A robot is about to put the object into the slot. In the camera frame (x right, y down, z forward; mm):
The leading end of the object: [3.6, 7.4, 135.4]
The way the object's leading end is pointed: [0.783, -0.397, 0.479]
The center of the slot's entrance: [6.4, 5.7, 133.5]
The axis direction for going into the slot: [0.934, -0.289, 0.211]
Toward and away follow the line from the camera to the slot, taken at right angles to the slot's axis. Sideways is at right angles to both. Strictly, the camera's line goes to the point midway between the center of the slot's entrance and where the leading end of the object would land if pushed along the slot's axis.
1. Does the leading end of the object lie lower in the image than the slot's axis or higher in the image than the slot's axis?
lower
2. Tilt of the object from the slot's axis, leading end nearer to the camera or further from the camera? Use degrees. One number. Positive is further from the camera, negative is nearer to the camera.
+16
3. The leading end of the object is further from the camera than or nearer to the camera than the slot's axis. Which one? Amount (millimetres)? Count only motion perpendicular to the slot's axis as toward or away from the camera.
further, 2.5 mm
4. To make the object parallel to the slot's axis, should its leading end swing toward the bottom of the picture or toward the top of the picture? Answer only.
down
